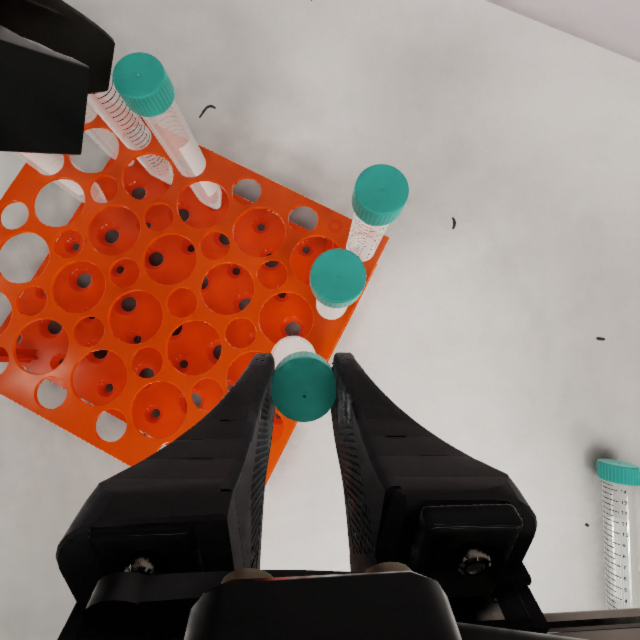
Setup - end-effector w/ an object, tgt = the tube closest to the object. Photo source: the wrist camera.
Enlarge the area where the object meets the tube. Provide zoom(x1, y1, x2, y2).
zoom(210, 290, 360, 440)
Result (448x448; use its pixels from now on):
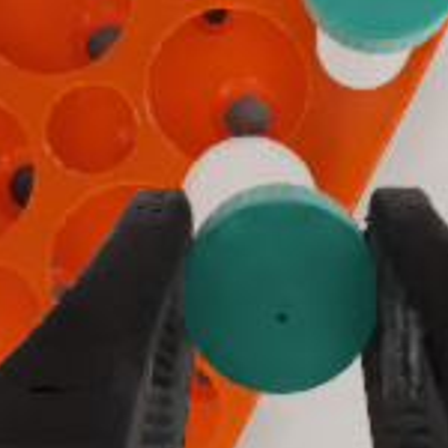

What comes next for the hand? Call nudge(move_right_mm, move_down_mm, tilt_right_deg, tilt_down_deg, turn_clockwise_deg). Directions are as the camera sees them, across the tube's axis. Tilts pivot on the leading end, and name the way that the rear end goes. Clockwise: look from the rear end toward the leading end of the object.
nudge(-4.0, -8.1, -4, -11, 0)

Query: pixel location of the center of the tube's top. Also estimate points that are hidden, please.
(248, 205)

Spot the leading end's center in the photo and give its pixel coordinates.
(279, 275)

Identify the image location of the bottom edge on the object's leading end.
(278, 367)

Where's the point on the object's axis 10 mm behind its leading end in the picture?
(281, 297)

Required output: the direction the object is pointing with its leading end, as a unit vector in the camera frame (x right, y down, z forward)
[-0.07, -0.06, 1.00]

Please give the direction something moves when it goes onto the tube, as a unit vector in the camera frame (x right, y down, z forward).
[-0.01, 0.14, 0.99]

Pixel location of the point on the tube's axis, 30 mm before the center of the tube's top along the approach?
(225, 195)

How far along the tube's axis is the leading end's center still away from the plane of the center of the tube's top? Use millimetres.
Hard to tell from nearly end-on: roughly 0 to 9 mm. A look from the side would help.

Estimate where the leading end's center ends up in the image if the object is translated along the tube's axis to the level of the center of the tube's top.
(281, 273)

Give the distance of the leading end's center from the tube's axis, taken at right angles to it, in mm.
9 mm
